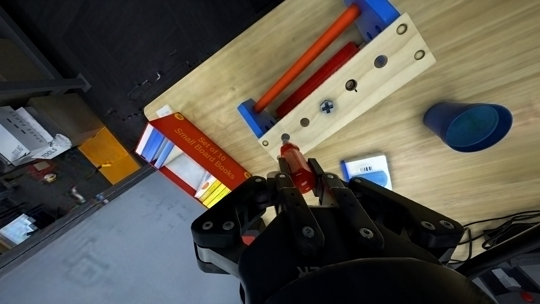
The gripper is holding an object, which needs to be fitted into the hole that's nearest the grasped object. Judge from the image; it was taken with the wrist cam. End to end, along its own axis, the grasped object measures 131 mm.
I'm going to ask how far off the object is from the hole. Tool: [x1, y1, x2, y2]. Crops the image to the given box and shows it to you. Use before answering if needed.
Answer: [240, 80, 340, 180]
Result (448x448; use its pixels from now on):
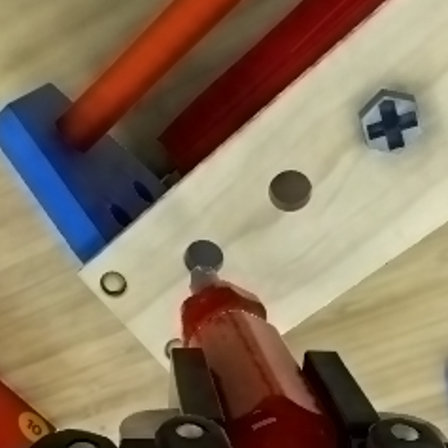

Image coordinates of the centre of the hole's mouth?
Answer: (203, 258)

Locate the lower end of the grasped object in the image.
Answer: (199, 270)

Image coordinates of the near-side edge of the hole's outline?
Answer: (210, 241)

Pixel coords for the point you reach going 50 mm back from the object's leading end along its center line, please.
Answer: (219, 318)

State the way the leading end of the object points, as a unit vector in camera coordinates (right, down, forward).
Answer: [-0.03, -0.34, 0.94]

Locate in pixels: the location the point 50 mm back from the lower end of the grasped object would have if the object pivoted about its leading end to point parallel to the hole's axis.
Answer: (176, 334)

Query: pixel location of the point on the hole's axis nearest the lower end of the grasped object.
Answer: (196, 277)

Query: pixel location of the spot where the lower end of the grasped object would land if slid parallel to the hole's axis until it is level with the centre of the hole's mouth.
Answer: (206, 252)

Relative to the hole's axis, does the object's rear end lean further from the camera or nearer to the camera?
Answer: Nearer

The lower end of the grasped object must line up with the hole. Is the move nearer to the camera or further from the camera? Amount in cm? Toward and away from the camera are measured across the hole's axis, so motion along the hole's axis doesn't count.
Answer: Further, 0.26 cm

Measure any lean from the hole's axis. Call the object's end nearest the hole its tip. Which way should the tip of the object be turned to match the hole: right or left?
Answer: Right

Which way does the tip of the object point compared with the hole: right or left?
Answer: Left

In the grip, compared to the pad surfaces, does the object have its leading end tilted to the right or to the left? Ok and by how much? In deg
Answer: Left, 1 deg
